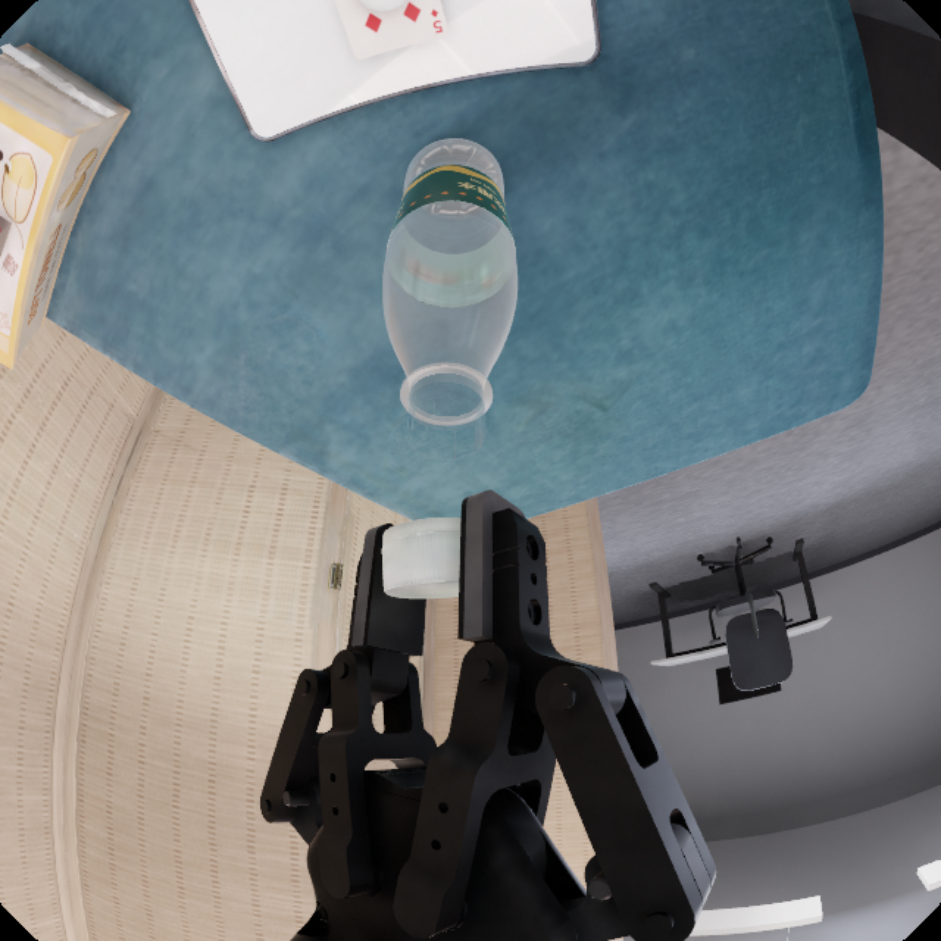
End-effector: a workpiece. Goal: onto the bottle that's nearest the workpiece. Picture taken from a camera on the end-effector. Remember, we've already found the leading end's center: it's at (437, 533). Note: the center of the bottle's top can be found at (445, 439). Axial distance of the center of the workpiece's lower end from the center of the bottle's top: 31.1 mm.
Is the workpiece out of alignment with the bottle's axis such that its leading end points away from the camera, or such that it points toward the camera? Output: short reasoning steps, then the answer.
If it were straight, the workpiece would be seen about 67° from end-on
It's seen about 74° from end-on
Its tail end leans 74 - 67 = 7° away from the camera, so its leading end points toward the camera
=> toward
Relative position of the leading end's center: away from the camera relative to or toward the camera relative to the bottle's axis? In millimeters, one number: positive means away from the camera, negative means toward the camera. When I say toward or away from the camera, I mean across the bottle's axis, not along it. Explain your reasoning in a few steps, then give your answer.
Leading end at (437, 533), bottle at (445, 439)
Gap along the axis ≈ 31.1 mm
Pushed straight on, it lands at (440, 442)
Its miss has a component of 3.3 px away from the camera
Scale that way ≈ 1.82 px/mm
Offset = 3.3 / 1.82 = 1.8 mm
=> 1.8
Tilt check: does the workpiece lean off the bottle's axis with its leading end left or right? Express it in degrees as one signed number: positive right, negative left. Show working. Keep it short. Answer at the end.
Leading end at (437, 533)
10 mm back along its center line: (439, 568)
If it were straight, that would be at (436, 567)
The difference has a component of 3.1 px right
At about 3.65 px/mm, that's 3.1 / 3.65 = 0.8 mm
Its tail end leans asin(0.8 / 10) = 5° that way, so its leading end points left
=> -5
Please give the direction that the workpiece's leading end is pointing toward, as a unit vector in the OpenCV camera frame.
[-0.08, -0.91, 0.40]
